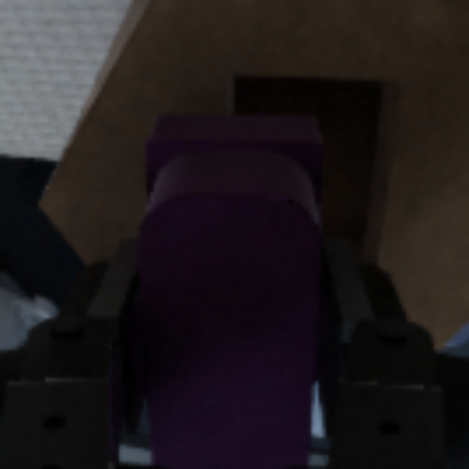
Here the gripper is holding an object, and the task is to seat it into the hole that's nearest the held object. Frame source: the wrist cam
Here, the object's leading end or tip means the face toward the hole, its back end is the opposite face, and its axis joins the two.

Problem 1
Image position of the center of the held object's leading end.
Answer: [235, 261]
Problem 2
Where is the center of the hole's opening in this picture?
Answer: [306, 215]
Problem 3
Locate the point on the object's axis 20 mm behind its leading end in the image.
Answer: [233, 308]
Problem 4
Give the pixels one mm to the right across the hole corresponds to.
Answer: 4.4
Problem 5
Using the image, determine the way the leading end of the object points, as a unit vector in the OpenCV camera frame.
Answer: [0.03, -0.39, 0.92]
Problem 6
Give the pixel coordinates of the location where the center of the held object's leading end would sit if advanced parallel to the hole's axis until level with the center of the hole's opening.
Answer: [239, 214]
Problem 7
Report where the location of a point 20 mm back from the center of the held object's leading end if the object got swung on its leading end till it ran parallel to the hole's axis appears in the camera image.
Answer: [230, 325]
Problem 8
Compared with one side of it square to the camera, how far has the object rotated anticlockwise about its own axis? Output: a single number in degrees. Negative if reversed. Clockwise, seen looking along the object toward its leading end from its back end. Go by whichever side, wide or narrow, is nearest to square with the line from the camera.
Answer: +3
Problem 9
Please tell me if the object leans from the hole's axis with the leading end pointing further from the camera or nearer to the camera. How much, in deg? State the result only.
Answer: 11° further
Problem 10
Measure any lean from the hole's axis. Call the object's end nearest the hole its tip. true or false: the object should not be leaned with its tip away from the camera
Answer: true
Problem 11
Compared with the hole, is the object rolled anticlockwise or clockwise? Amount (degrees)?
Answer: 1° anticlockwise
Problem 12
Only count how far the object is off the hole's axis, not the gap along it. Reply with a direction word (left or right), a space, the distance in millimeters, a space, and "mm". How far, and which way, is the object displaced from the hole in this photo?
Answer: left 15 mm
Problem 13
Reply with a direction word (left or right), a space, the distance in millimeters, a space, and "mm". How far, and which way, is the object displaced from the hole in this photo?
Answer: left 15 mm
